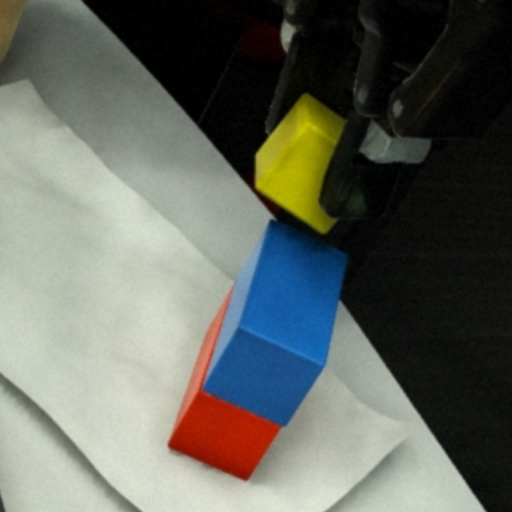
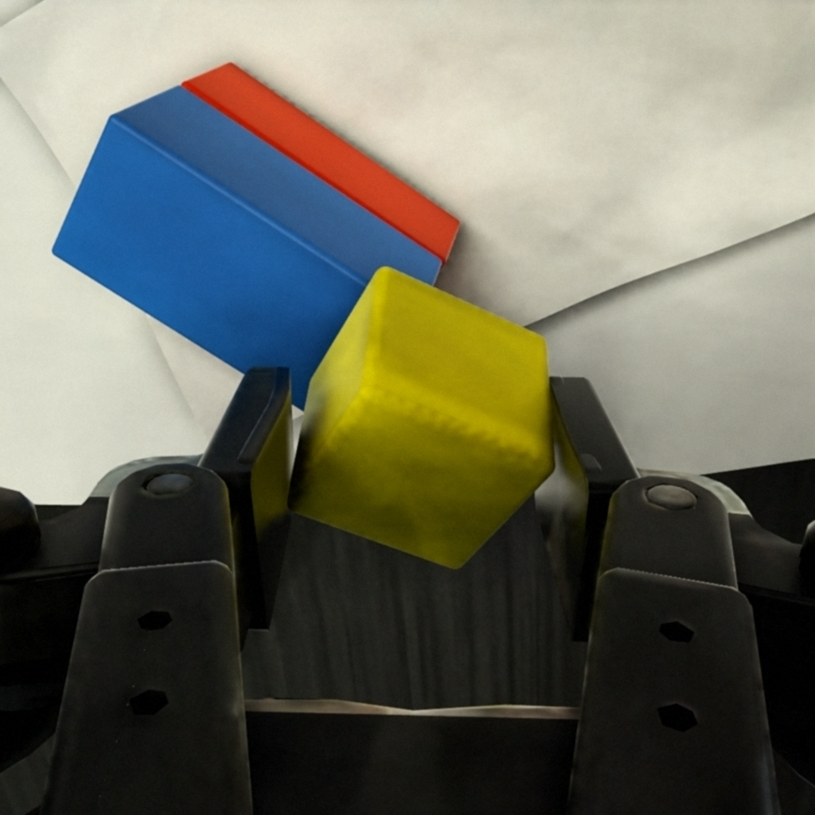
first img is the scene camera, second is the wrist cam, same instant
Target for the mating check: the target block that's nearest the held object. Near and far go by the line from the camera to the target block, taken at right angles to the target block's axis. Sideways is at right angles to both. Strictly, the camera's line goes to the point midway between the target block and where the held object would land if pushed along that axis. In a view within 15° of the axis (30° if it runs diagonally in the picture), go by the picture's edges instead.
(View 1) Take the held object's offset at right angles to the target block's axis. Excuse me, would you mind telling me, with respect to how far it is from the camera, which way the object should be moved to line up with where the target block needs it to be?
Nearer the camera
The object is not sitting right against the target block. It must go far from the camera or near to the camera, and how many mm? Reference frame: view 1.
Near to the camera, by 30.4 mm.
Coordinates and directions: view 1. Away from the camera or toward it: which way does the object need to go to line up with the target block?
toward
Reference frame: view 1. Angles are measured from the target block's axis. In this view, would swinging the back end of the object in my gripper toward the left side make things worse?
No
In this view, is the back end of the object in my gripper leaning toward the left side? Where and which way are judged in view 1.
No
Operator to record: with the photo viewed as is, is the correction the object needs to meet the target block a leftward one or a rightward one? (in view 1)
Rightward
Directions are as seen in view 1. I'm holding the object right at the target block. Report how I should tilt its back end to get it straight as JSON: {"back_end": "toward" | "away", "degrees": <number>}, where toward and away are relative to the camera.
{"back_end": "toward", "degrees": 15}
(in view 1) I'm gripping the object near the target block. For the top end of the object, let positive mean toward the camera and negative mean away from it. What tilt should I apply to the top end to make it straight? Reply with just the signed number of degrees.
15
